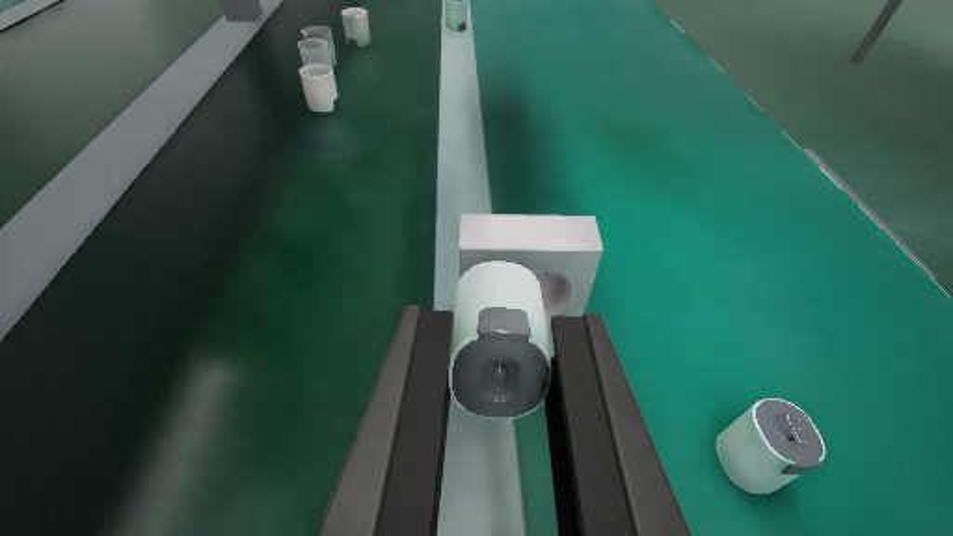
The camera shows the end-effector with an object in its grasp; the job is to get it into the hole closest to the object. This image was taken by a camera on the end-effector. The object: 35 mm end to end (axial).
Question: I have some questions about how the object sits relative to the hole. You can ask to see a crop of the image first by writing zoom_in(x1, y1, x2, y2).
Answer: zoom_in(310, 130, 670, 490)
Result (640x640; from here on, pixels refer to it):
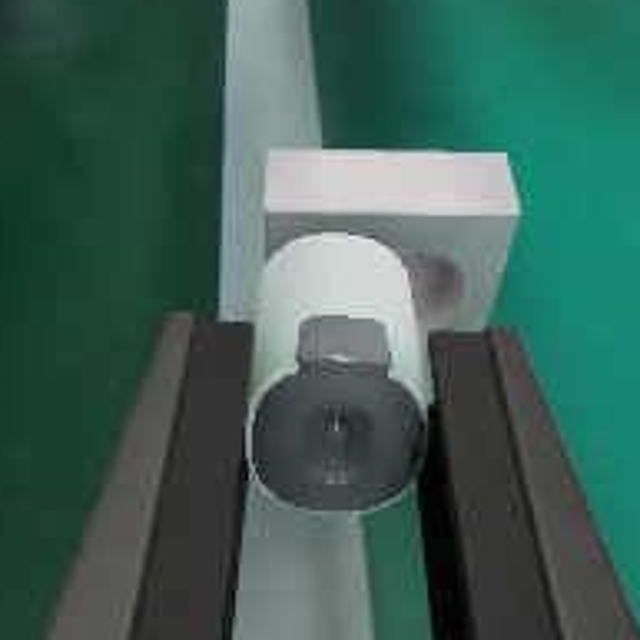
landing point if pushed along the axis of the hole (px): [332, 245]
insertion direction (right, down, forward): [0.02, -0.73, 0.68]
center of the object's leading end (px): [332, 306]
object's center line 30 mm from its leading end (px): [335, 419]
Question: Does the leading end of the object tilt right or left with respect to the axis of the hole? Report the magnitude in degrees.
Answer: left, 1°
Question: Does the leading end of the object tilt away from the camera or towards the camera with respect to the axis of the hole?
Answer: away
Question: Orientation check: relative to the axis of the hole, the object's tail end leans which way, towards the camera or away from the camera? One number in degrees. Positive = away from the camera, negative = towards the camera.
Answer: -18
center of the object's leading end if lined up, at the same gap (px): [399, 358]
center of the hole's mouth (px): [394, 298]
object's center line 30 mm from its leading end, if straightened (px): [335, 460]
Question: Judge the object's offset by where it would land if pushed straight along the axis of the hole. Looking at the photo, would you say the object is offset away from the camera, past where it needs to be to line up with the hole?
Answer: No
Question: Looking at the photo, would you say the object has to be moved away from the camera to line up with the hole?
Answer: Yes
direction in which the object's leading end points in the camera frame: [0.03, -0.48, 0.88]
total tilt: 18°
